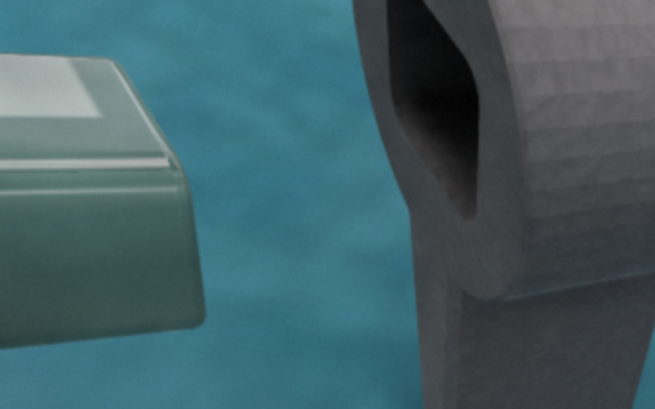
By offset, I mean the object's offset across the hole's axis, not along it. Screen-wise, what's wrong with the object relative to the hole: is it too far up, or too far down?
It's too far down on the screen.
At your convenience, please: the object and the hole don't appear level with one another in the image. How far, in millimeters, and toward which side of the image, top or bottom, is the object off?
Toward the bottom, 7.5 mm
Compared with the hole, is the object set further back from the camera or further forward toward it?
Further forward
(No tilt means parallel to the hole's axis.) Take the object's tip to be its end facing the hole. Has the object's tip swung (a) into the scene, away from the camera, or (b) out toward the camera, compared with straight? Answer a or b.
a
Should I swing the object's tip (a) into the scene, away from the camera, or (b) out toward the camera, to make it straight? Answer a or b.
b
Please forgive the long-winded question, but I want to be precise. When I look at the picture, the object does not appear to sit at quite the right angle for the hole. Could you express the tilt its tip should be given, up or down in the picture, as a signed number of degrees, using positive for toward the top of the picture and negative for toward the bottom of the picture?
+5°
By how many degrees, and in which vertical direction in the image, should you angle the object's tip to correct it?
5° up
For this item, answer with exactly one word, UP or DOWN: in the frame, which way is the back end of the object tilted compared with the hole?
UP
